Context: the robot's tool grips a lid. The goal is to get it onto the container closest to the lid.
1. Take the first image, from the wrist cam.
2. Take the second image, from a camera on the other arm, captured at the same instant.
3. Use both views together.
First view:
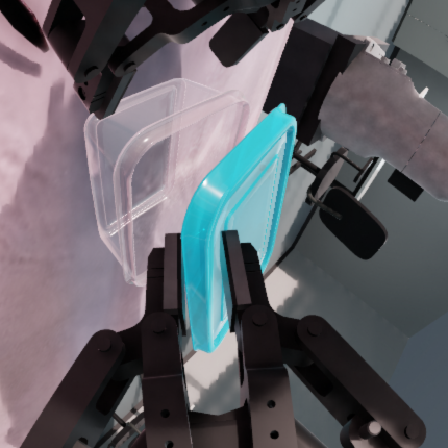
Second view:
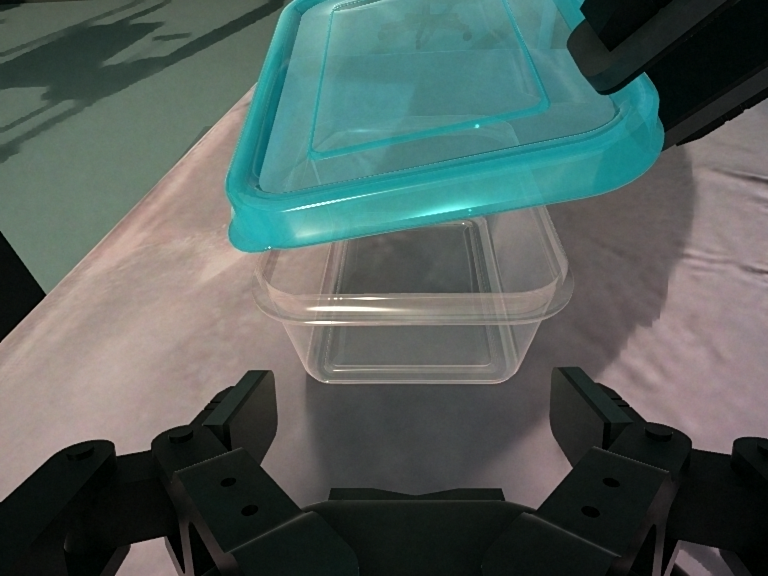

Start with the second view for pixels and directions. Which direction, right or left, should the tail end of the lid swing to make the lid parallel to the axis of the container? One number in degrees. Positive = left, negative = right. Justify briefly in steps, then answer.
Leading end at (418, 70)
10 mm back along its center line: (413, 39)
If it were straight, that would be at (418, 36)
The difference has a component of 5.8 px left
At about 3.22 px/mm, that's 5.8 / 3.22 = 1.8 mm
Its tail end leans asin(1.8 / 10) = 10° that way, so its leading end points right
Answer: -10
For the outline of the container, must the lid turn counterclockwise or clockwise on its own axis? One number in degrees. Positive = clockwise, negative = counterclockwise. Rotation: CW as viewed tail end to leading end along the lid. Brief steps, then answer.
Across its leading end, its midline runs from (263, 107) to (596, 28)
Matched to the container, that would run from (263, 106) to (597, 29)
So it's rolled about 1° counterclockwise
Answer: 1
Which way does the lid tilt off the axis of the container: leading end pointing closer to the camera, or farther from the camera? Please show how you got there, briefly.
Leading end at (418, 70)
10 mm back along its center line: (413, 39)
If it were straight, that would be at (418, 36)
The difference has a component of 1.4 px closer to the camera
At about 0.86 px/mm, that's 1.4 / 0.86 = 1.6 mm
Its tail end leans asin(1.6 / 10) = 9° that way, so its leading end points farther from the camera
Answer: Farther
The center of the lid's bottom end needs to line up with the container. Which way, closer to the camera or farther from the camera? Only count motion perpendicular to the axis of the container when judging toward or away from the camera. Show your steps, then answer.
The second view: leading end at (418, 70), container at (408, 182)
The first view: leading end at (236, 240), container at (188, 201)
Let g be the gap along the axis, d the offset away from the second view's camera, and s the offset to the right in the second view
s ≈ 3.9 mm
In the second view it looks 35.6 mm out along the axis: 0.87 g + 0.49 d - 0.01 s = 35.6
In the first view it looks 0.6 mm across the axis (down is positive): 0.6 d + 0.8 s = 0.6
Solving: g = 43.3 mm, d = -4.2 mm
Answer: Farther
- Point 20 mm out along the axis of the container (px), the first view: (211, 219)
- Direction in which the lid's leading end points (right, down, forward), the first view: [-0.88, -0.38, 0.27]
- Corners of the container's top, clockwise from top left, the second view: (310, 119), (508, 112), (585, 296), (239, 299)
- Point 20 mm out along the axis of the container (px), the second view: (407, 133)
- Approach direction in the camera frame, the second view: [0.05, 0.75, 0.67]
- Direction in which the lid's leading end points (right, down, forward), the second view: [0.23, 0.61, 0.76]
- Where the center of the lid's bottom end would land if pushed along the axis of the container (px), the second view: (418, 187)
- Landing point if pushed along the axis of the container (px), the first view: (185, 200)
